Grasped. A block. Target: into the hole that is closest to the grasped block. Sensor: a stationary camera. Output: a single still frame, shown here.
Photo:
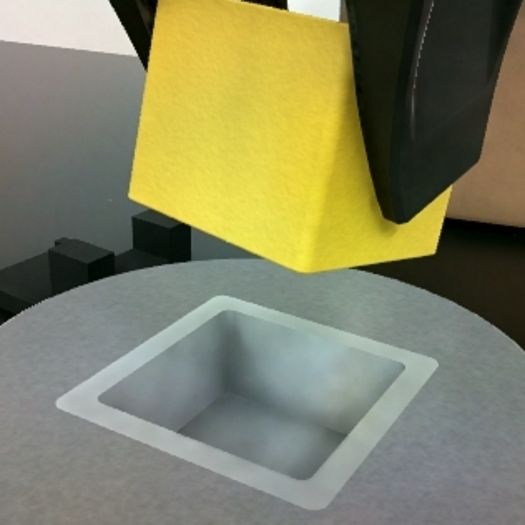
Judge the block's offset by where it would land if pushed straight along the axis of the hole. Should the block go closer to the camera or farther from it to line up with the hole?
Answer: Closer

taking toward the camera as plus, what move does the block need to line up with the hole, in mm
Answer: +3.2 mm

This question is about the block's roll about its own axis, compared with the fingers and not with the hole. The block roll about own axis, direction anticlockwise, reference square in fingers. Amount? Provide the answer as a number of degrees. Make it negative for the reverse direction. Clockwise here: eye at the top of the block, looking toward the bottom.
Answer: -1

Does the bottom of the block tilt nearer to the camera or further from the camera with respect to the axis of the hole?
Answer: nearer

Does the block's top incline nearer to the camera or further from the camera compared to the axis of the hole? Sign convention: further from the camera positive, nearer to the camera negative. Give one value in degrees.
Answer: 8

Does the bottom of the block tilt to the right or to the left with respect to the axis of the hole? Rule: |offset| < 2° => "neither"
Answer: left

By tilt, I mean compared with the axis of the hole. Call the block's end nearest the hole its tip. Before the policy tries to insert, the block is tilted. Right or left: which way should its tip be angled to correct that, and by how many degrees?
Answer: Right, 9 degrees

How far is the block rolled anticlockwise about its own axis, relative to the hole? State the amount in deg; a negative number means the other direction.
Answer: -12

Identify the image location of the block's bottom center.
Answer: (286,226)

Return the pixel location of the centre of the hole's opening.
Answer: (259,381)

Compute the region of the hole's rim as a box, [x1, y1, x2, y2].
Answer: [92, 308, 408, 483]

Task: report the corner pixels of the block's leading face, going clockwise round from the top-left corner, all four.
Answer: (123,197), (274,192), (438,254), (302,276)

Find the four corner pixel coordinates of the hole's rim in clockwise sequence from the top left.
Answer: (92,399), (226,308), (408,364), (306,483)

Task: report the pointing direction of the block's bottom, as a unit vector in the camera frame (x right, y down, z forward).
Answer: [-0.21, 0.94, 0.25]

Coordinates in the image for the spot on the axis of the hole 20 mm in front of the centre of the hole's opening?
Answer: (262,269)

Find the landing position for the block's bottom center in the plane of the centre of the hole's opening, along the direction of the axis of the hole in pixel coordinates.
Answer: (280,371)

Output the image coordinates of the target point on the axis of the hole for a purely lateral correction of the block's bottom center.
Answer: (263,234)

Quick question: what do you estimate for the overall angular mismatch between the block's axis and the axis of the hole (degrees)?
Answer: 12°
